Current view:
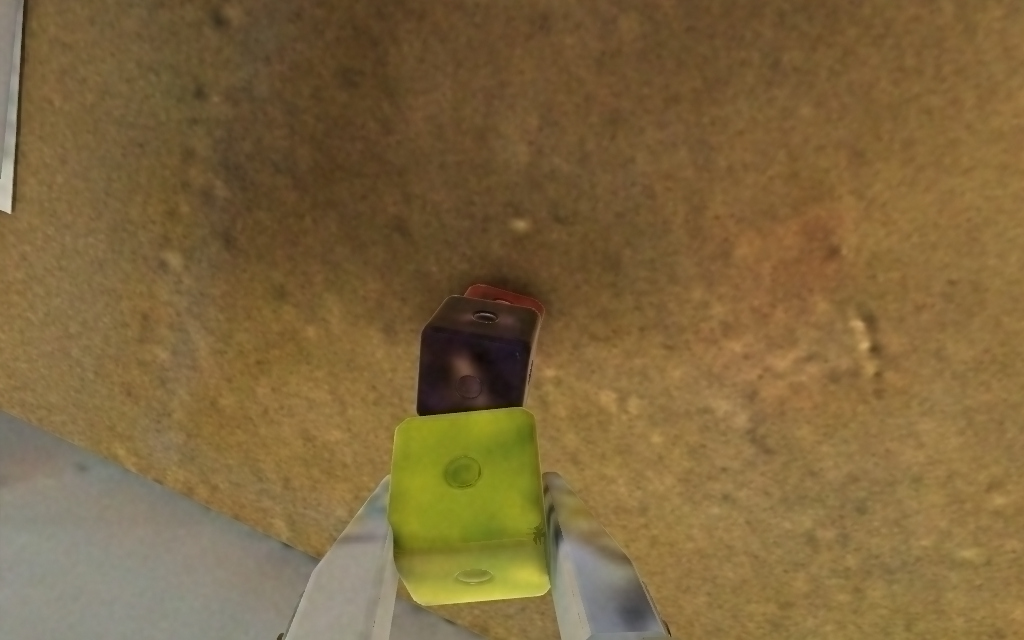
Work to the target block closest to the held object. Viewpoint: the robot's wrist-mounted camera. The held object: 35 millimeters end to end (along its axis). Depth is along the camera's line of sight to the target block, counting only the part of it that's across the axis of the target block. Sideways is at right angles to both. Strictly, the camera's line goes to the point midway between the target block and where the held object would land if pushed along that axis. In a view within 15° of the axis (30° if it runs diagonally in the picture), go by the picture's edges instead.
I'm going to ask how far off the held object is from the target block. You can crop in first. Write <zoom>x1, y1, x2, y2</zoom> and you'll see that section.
<zoom>330, 290, 680, 640</zoom>
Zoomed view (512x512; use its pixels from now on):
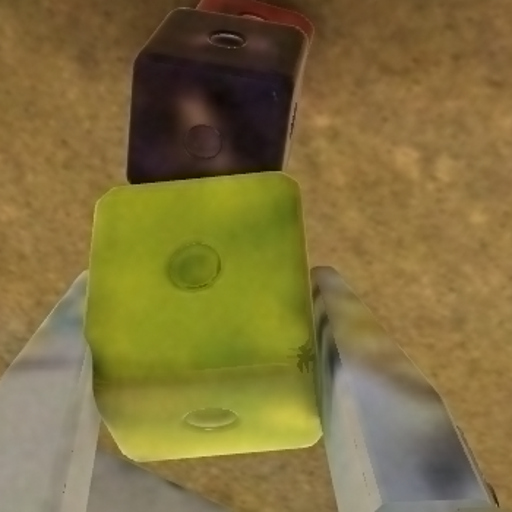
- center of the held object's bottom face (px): (209, 227)
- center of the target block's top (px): (203, 142)
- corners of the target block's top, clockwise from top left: (132, 59), (289, 86), (270, 221), (124, 194)
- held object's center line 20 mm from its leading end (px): (210, 328)
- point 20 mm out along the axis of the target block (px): (180, 190)
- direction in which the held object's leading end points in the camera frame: [-0.05, -0.72, 0.70]
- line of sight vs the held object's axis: 57.5°
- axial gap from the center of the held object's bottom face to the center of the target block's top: 31 mm
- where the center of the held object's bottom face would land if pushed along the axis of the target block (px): (240, 146)
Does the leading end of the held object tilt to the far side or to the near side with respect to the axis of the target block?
near side
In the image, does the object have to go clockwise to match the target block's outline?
Yes.
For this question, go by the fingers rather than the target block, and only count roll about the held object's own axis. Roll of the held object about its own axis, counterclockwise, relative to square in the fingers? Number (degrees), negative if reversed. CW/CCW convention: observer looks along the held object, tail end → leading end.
8.8
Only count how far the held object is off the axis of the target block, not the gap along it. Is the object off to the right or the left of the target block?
It's off to the right.
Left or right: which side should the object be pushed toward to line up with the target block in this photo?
left
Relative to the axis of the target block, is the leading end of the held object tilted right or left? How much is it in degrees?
left, 19.1°
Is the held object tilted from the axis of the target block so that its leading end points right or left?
left
